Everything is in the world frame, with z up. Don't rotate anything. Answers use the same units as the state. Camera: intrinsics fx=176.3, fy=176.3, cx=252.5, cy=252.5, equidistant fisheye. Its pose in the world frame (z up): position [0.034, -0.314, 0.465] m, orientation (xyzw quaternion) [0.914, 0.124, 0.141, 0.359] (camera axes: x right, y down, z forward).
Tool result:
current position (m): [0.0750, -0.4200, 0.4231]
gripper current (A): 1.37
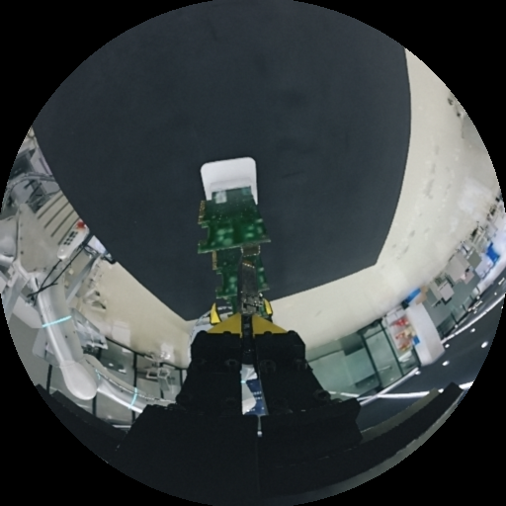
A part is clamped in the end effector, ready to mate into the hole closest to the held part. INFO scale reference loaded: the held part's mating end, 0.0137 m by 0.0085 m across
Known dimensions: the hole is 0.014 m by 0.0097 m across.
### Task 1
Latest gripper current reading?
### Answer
1.37 A
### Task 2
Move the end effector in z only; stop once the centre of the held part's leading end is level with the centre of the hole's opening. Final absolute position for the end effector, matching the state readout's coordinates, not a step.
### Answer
[0.0750, -0.4200, 0.4183]
